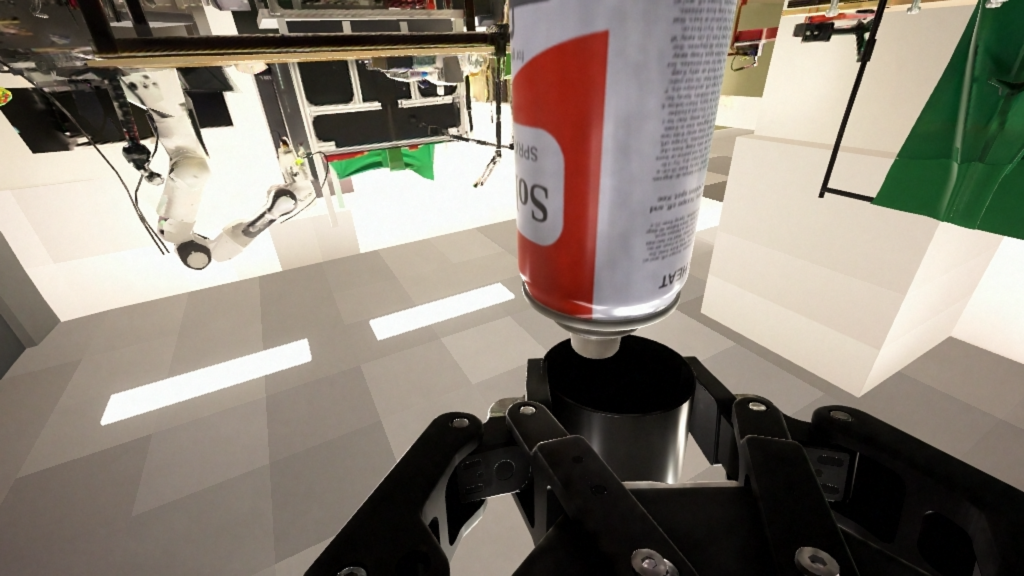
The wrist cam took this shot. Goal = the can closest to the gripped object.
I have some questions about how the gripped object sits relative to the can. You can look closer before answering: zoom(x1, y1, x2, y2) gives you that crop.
zoom(520, 260, 790, 530)
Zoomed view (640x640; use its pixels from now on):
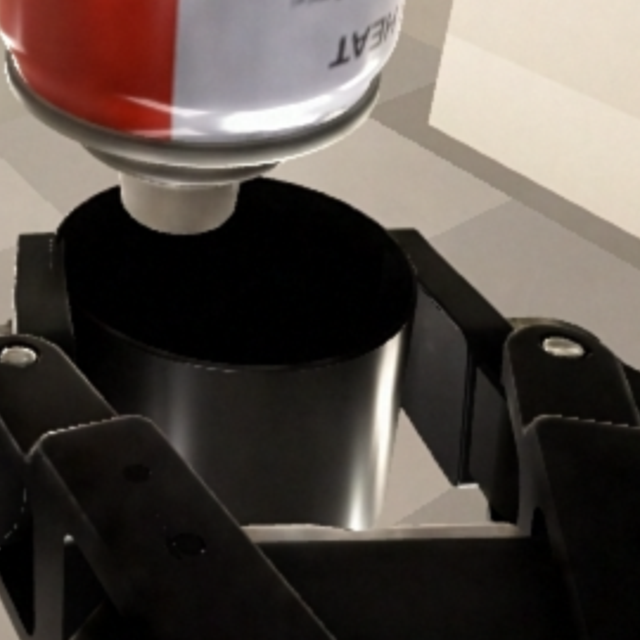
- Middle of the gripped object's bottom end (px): (227, 254)
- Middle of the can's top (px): (177, 202)
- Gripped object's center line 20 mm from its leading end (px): (220, 364)
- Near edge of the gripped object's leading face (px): (222, 367)
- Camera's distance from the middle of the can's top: 15.6 cm
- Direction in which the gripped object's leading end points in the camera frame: [-0.04, -0.93, -0.37]
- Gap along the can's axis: 6.2 mm
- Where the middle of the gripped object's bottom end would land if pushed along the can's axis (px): (230, 220)
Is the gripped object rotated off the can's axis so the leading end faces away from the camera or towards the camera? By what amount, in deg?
7 deg away
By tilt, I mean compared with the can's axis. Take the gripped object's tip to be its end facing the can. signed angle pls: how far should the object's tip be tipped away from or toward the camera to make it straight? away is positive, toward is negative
-7°
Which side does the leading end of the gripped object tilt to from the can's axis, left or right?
Left
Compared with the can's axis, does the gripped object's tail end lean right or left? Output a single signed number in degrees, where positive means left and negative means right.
-2
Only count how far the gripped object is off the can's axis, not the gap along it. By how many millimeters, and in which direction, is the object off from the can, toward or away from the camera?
2.9 mm toward the camera
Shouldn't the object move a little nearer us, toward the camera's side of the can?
No
